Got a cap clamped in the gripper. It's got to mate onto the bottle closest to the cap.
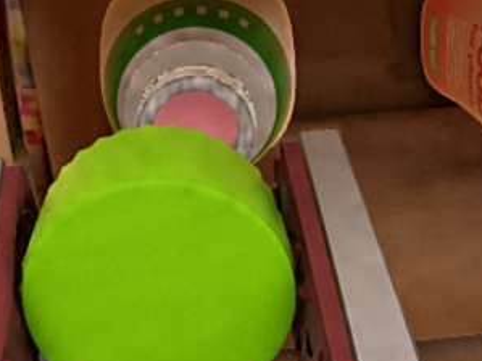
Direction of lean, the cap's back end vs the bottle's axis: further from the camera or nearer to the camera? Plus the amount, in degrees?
Nearer, 0.5°
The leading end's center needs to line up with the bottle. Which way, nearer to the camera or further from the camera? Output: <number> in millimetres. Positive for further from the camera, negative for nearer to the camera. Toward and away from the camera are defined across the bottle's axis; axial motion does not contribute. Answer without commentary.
4
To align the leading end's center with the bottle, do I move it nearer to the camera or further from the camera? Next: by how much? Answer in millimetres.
Further, 4 mm
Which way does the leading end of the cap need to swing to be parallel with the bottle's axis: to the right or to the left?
Right
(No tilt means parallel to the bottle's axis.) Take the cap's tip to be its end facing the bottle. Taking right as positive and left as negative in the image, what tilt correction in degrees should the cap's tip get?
3.1°
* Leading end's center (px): [160, 241]
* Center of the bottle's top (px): [195, 133]
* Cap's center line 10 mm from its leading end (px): [159, 280]
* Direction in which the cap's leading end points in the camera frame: [-0.01, -0.29, 0.96]
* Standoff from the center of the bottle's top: 60 mm
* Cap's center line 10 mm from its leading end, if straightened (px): [154, 280]
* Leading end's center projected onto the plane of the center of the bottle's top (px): [178, 113]
